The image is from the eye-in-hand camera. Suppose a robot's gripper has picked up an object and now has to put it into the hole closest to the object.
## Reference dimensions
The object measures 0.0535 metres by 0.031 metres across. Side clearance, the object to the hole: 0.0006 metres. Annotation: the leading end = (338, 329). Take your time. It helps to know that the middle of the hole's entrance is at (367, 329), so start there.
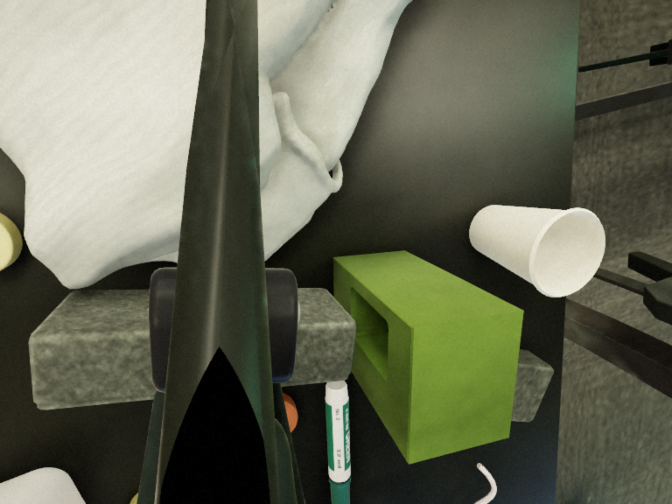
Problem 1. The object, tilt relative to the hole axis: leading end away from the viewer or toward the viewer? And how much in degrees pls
away, 5°
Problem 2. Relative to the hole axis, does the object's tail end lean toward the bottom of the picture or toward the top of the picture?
up
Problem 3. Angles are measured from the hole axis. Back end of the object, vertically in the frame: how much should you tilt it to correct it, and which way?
5°, down
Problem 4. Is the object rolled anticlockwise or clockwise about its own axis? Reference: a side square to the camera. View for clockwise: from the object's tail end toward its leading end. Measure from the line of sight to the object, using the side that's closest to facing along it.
clockwise
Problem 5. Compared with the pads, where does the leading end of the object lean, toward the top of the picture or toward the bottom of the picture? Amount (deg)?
0°
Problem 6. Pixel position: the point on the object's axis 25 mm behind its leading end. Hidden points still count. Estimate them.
(292, 331)
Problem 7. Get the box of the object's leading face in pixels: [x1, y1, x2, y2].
[322, 287, 359, 379]
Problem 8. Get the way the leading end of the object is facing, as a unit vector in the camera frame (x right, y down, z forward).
[0.94, 0.02, 0.34]
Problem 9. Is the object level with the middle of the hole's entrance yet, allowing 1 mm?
no
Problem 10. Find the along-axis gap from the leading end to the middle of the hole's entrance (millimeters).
15.5 mm
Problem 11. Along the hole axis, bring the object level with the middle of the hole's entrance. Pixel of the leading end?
(365, 325)
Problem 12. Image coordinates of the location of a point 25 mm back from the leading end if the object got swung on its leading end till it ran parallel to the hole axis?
(292, 336)
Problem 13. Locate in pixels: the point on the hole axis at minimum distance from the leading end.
(340, 333)
